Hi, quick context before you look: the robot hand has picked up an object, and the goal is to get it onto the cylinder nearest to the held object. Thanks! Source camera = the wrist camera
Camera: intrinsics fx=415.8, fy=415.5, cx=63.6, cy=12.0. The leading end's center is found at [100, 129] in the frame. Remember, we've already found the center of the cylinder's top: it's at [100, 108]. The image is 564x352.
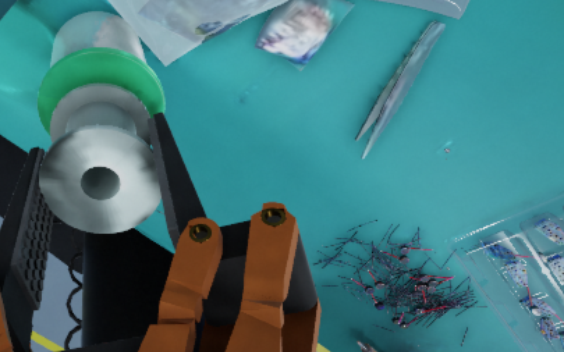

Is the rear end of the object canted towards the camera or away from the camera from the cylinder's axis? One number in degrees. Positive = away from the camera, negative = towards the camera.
-6
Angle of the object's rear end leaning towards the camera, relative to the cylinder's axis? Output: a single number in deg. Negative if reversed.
6
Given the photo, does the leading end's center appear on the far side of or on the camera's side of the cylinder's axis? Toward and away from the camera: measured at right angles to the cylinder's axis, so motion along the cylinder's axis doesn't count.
far side
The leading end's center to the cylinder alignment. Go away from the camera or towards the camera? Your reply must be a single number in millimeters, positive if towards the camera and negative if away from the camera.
5.3
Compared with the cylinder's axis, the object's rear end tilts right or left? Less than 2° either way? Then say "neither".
neither
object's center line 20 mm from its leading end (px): [100, 153]
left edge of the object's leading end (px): [50, 128]
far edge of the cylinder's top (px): [102, 159]
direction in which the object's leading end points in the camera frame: [0.09, -0.28, 0.96]
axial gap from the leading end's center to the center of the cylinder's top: 10.0 mm
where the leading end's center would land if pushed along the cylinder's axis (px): [100, 116]
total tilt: 6°
